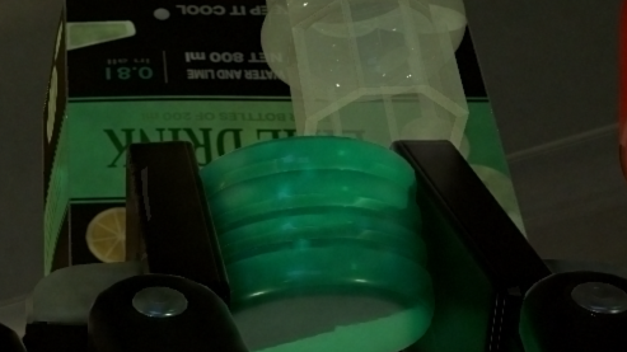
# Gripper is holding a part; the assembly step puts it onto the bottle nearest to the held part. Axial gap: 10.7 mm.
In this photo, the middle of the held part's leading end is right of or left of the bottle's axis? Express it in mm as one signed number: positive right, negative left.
-10
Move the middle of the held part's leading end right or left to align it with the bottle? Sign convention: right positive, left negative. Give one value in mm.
+10
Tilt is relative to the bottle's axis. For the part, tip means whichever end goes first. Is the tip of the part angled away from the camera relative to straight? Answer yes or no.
no
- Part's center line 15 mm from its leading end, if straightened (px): (316, 302)
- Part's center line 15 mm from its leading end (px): (312, 311)
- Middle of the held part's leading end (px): (298, 185)
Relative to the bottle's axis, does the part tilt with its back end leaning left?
Yes
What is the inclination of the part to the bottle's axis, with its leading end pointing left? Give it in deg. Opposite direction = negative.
-2
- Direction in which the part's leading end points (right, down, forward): [0.01, -0.85, 0.52]
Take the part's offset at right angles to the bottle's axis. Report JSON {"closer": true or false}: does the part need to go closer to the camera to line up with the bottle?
{"closer": false}
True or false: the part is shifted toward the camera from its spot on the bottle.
True
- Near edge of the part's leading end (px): (285, 132)
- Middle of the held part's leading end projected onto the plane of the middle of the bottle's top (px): (287, 109)
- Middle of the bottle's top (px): (382, 135)
